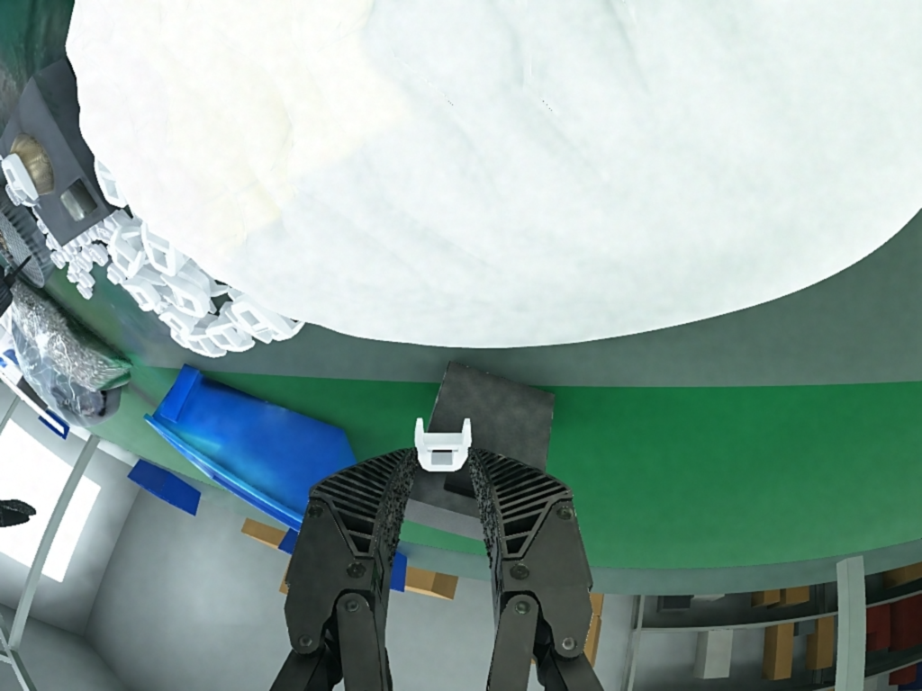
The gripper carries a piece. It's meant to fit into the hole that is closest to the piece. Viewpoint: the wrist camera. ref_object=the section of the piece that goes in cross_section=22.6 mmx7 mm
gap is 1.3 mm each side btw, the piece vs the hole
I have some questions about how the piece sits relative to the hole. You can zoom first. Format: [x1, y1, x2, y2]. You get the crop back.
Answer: [350, 350, 550, 550]
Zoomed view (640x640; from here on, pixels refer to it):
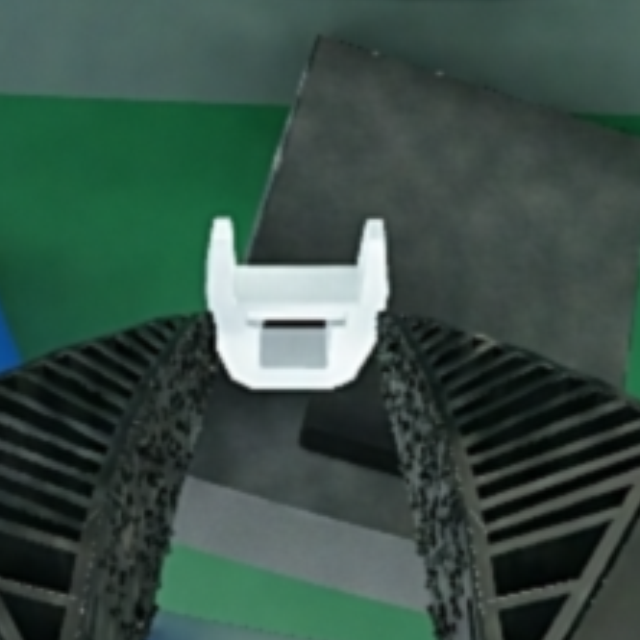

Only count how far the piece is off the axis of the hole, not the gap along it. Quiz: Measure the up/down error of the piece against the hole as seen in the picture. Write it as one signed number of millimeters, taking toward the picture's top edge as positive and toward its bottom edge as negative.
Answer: +8.9 mm

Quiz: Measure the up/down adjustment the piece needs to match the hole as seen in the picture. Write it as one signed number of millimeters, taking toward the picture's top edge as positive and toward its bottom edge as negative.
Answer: -8.9 mm

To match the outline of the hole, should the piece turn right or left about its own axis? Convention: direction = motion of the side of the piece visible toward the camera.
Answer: Left

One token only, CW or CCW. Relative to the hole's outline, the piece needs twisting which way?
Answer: CW

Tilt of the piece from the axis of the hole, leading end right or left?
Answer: Right

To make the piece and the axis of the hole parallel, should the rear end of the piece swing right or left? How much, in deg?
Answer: Right, 8°

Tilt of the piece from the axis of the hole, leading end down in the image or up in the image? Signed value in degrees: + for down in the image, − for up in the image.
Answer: 14

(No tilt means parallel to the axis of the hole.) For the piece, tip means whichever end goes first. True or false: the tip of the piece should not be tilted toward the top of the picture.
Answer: False
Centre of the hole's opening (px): [390, 441]
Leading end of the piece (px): [291, 370]
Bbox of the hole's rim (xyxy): [296, 385, 481, 495]
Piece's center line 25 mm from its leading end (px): [298, 262]
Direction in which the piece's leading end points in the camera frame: [-0.07, 0.76, 0.64]
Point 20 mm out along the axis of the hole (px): [428, 397]
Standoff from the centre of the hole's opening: 1.8 mm
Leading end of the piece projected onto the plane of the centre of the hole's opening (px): [289, 374]
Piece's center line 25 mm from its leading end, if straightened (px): [326, 305]
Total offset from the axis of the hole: 17.1 mm
